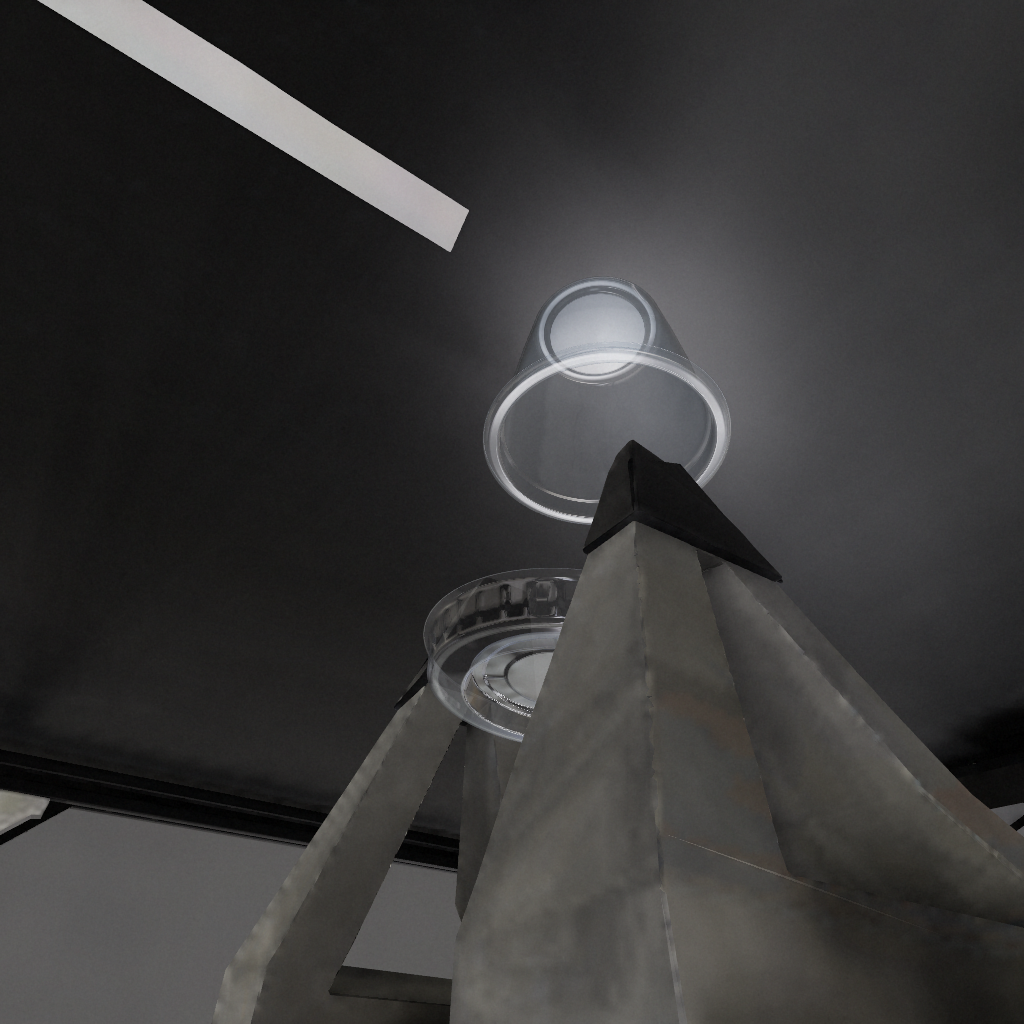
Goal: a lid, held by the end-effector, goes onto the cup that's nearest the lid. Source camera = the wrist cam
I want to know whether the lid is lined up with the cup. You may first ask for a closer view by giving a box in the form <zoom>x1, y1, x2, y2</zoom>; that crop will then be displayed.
<zoom>290, 180, 810, 700</zoom>
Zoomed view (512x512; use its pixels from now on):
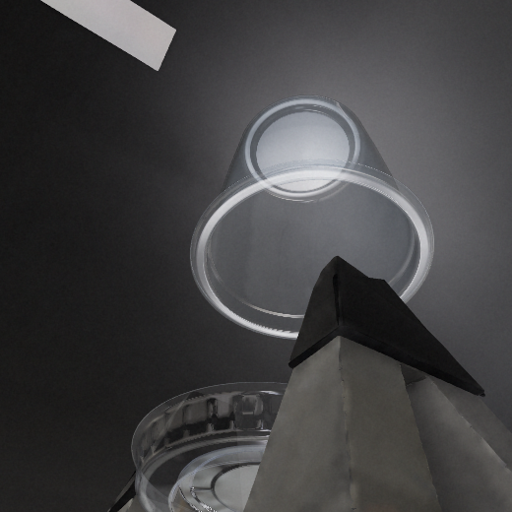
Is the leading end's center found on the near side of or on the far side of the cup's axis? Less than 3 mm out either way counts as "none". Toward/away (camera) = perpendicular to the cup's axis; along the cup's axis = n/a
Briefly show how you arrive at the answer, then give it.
Leading end at x=271, y=467, cup at x=309, y=266
Gap along the axis ≈ 31.9 mm
Pushed straight on, it lands at x=269, y=321
Its miss has a component of 53.1 px to the far side
Scale that way ≈ 3.58 px/mm
Offset = 53.1 / 3.58 = 14.8 mm
Answer: Far side
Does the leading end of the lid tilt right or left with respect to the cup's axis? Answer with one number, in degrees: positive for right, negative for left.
+3
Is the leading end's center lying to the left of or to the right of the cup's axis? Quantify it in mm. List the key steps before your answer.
Leading end at x=271, y=467, cup at x=309, y=266
Gap along the axis ≈ 31.9 mm
Pushed straight on, it lands at x=269, y=321
Its miss has a component of 41.9 px left
Scale that way ≈ 5.3 px/mm
Offset = 41.9 / 5.3 = 7.9 mm
Answer: 7.9 mm left
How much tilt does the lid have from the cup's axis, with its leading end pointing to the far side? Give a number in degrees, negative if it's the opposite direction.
+2
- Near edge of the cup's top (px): x=310, y=164
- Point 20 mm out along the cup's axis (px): x=315, y=355
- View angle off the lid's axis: 61°
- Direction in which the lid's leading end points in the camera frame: [0.10, -0.74, 0.66]
